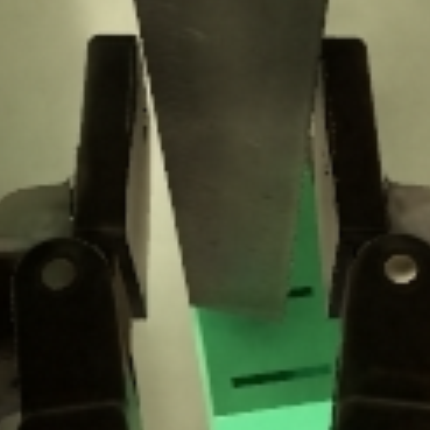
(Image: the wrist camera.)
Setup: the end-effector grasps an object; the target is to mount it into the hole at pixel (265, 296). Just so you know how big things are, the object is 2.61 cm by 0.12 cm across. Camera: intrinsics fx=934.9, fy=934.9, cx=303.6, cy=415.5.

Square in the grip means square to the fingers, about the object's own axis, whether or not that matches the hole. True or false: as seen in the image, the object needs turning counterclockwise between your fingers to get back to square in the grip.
True
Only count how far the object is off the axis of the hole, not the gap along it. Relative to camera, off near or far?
Near
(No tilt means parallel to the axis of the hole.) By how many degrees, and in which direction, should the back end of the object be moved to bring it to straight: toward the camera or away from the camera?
16°, away from the camera
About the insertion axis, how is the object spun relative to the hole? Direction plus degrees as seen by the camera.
CW 20°
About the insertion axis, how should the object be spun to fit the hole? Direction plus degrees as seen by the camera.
CCW 20°
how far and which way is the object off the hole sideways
8.1 mm left
